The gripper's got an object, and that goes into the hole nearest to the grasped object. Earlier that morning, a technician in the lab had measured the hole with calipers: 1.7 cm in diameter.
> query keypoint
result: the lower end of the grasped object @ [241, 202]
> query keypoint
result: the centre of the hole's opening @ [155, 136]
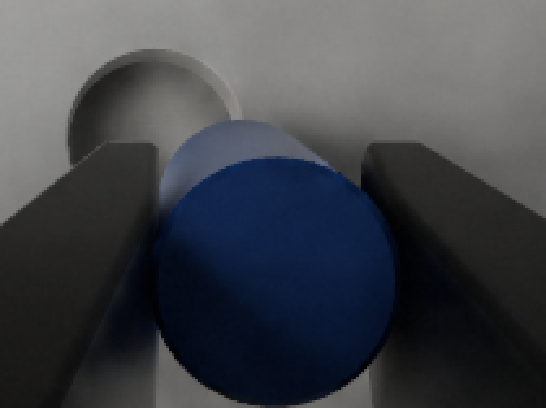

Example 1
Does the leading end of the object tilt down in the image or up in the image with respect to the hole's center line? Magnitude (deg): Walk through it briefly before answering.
Leading end at [241, 202]
30 mm back along its center line: [258, 243]
If it were straight, that would be at [285, 179]
The difference has a component of 64.2 px down in the image
At about 13.19 px/mm, that's 64.2 / 13.19 = 4.9 mm
Its tail end leans asin(4.9 / 30) = 9° that way, so its leading end points up in the image
=> 9 degrees up
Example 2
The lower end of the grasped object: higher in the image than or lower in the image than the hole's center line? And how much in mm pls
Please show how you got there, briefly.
Leading end at [241, 202], hole at [155, 136]
Gap along the axis ≈ 3.5 mm
Pushed straight in, it lands at [237, 204]
Its miss has a component of 67.7 px down in the image
Scale that way ≈ 10.16 px/mm
Offset = 67.7 / 10.16 = 6.7 mm
=> 6.7 mm lower
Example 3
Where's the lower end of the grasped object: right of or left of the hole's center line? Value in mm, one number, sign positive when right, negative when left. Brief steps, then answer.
Leading end at [241, 202], hole at [155, 136]
Gap along the axis ≈ 3.5 mm
Pushed straight in, it lands at [237, 204]
Its miss has a component of 81.6 px right
Scale that way ≈ 10.16 px/mm
Offset = 81.6 / 10.16 = 8.0 mm
=> 8.0
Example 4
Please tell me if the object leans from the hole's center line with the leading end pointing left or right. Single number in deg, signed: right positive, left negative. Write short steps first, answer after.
Leading end at [241, 202]
30 mm back along its center line: [258, 243]
If it were straight, that would be at [285, 179]
The difference has a component of 25.8 px left
At about 13.11 px/mm, that's 25.8 / 13.11 = 2.0 mm
Its tail end leans asin(2.0 / 30) = 4° that way, so its leading end points right
=> 4
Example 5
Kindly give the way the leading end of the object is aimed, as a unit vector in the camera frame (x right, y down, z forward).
[-0.01, -0.07, 1.00]
